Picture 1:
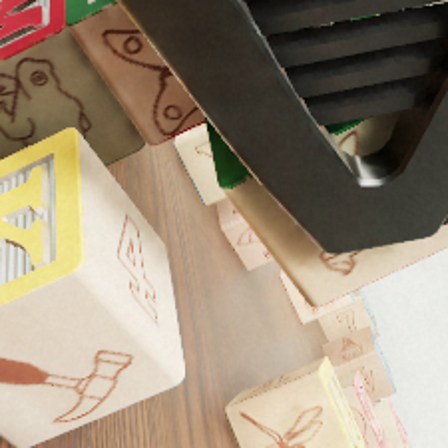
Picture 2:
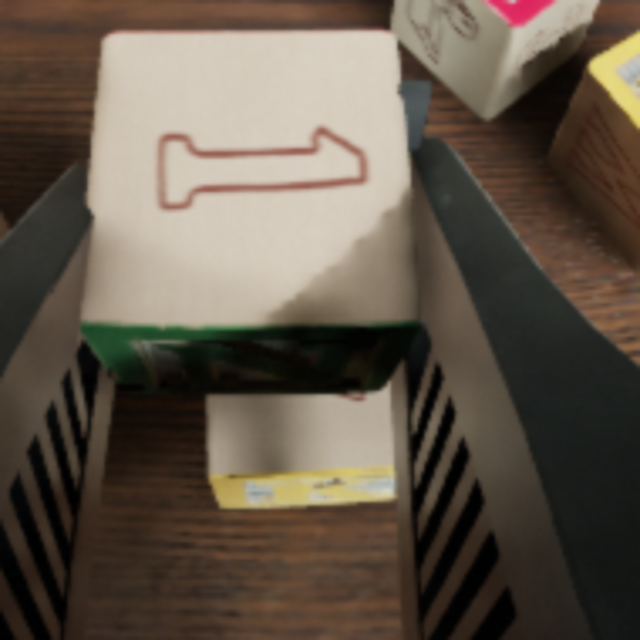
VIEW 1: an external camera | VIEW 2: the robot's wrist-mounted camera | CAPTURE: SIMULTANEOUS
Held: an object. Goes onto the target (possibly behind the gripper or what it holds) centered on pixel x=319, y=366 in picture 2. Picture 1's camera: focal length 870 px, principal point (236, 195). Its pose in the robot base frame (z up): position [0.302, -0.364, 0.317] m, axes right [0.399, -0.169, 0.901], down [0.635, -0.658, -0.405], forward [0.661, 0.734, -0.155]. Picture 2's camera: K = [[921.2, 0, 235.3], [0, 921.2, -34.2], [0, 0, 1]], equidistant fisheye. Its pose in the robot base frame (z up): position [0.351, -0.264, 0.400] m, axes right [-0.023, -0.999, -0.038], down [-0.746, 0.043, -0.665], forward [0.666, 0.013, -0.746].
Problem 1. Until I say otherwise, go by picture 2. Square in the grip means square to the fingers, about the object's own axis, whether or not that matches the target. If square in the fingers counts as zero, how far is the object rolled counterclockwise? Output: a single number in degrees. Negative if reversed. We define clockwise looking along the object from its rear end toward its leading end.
-1

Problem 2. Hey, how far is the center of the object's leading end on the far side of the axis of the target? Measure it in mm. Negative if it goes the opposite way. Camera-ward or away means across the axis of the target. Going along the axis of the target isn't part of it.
+5.8

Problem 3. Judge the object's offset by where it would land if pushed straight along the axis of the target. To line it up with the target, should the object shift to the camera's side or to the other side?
the camera's side

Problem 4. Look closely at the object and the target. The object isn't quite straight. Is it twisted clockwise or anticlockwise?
clockwise

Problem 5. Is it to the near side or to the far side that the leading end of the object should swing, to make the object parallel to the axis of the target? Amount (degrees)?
4° to the near side

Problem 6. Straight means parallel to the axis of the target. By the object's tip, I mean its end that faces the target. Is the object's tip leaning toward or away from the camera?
It's leaning away from the camera.
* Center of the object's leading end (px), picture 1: (252, 192)
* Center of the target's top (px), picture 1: (131, 251)
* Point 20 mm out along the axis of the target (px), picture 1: (253, 197)
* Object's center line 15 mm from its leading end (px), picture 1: (337, 148)
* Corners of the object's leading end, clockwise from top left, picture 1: (194, 74), (277, 192), (310, 312), (218, 191)
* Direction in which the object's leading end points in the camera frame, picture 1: [-0.87, 0.44, 0.21]
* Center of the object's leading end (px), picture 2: (252, 272)
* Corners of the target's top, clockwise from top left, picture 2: (205, 269), (417, 258), (442, 465), (207, 479)
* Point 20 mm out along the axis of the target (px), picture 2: (326, 316)
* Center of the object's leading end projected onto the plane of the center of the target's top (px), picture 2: (255, 324)
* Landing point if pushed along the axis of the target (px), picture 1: (146, 239)

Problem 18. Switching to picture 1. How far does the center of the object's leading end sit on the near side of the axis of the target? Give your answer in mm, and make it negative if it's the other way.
-10.5

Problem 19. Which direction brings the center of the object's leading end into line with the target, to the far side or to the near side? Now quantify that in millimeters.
10.5 mm to the near side
